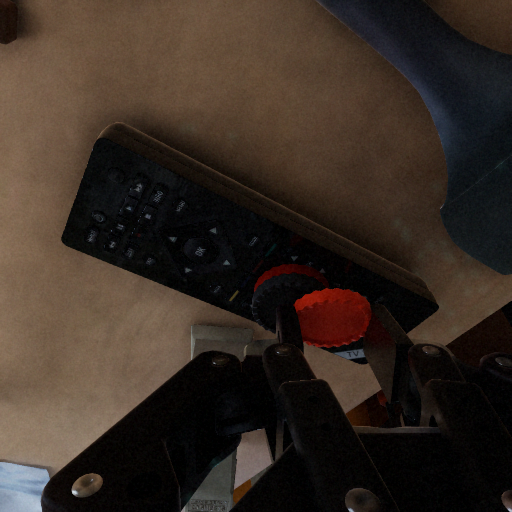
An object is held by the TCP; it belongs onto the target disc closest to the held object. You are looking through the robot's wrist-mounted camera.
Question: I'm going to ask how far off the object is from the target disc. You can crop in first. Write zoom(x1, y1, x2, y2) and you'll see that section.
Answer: zoom(170, 170, 460, 460)
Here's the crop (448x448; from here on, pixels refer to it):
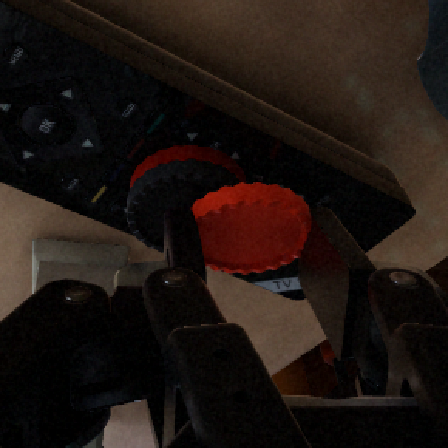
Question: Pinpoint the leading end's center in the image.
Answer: x=245, y=220
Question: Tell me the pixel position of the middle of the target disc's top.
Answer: x=187, y=218
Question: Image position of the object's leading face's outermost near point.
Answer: x=243, y=181
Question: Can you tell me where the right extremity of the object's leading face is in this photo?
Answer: x=310, y=214
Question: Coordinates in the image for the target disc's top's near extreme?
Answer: x=180, y=174
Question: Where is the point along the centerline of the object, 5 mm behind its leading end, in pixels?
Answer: x=248, y=236
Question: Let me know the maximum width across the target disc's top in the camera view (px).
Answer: 123 px
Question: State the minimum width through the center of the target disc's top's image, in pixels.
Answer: 82 px
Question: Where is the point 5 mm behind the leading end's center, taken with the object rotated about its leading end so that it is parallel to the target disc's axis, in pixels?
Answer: x=248, y=235
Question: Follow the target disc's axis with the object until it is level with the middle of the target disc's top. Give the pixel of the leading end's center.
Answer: x=244, y=210
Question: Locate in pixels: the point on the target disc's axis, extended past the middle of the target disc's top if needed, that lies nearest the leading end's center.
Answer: x=188, y=228
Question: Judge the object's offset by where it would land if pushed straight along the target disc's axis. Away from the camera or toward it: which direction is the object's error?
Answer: Toward the camera.
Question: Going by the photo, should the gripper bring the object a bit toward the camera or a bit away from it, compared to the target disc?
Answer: A bit away from the camera, 1 mm.
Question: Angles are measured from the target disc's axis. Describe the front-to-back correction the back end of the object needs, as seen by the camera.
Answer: Leaning toward the camera
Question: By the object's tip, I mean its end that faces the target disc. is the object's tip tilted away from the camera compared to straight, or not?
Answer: no
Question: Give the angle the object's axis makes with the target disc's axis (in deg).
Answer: 6.5°
